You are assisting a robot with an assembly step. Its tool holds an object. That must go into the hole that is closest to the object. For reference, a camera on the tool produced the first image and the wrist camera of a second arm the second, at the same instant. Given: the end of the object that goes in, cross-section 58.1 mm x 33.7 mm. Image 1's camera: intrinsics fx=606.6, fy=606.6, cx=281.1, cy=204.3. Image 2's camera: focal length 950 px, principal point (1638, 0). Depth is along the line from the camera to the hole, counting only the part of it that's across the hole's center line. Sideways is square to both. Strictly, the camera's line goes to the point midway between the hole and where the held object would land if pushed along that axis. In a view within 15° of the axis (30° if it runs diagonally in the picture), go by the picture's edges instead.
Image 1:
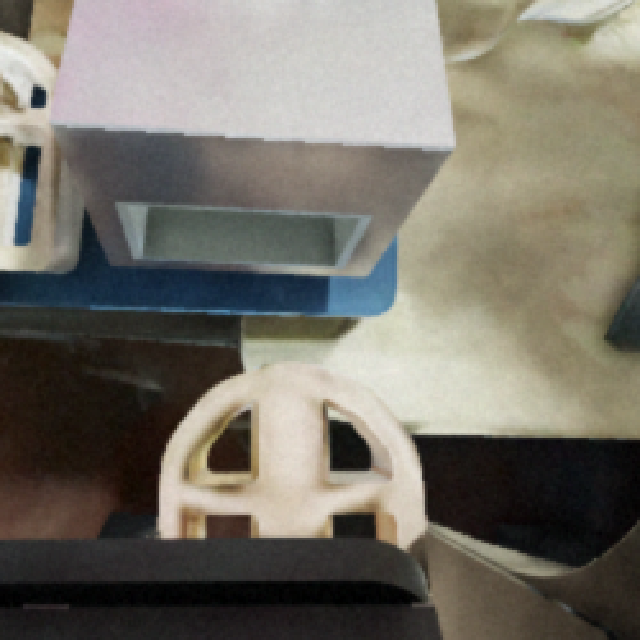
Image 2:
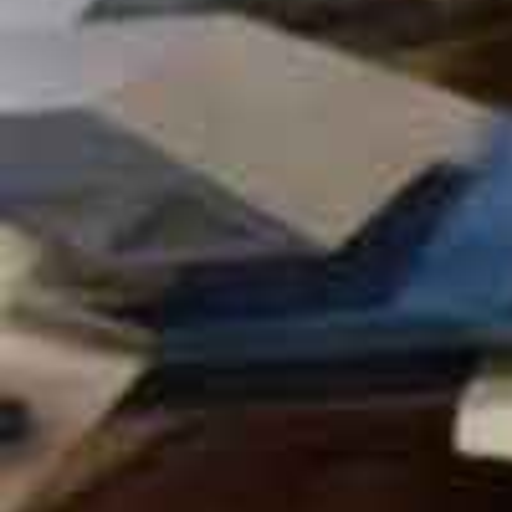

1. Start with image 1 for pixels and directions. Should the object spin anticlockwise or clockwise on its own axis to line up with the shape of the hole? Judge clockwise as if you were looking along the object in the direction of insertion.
Clockwise

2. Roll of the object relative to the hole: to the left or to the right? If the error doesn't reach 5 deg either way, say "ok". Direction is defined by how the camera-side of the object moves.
Left
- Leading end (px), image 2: (48, 305)

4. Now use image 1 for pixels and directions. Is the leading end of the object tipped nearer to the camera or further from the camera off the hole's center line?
Nearer

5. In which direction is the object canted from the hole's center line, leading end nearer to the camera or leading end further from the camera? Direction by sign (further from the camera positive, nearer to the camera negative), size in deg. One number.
-7
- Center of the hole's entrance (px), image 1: (242, 239)
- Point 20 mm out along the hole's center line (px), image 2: (67, 267)
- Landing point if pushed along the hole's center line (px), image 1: (289, 239)
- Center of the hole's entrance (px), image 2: (132, 218)
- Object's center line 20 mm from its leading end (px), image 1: (289, 450)
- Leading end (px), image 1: (288, 367)
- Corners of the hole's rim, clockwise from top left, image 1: (127, 205), (360, 218), (335, 266), (141, 257)
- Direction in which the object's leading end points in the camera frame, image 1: [-0.01, -0.94, 0.34]
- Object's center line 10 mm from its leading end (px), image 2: (17, 335)
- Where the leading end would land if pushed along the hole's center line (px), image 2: (167, 213)

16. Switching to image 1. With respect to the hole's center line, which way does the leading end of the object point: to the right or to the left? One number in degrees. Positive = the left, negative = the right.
1
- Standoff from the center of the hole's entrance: 36.4 mm
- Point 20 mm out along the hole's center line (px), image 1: (239, 306)
